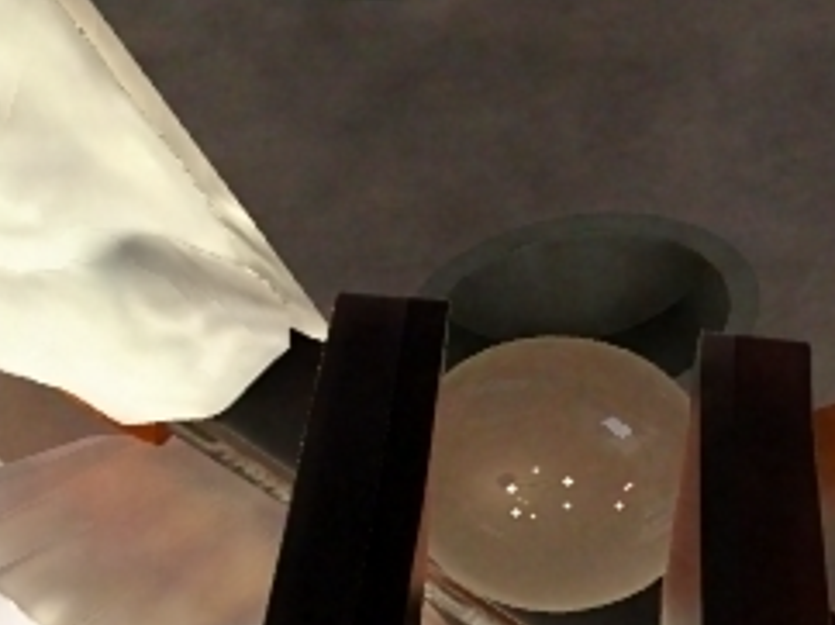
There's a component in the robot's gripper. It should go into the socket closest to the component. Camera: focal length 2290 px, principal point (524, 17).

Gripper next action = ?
Swing the component's tail end 7 deg right and 17 deg away from the camera, pivoting on its leading end. Move the component 2.5 mm right and 9.0 mm away from the camera. Then push it straight in.
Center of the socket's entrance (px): (580, 325)
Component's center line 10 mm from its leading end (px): (552, 541)
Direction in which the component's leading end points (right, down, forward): [0.05, -0.51, 0.86]
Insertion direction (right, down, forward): [-0.12, -0.72, 0.68]
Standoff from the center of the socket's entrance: 14.2 mm
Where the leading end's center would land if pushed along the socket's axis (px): (532, 255)
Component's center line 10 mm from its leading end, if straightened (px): (578, 568)
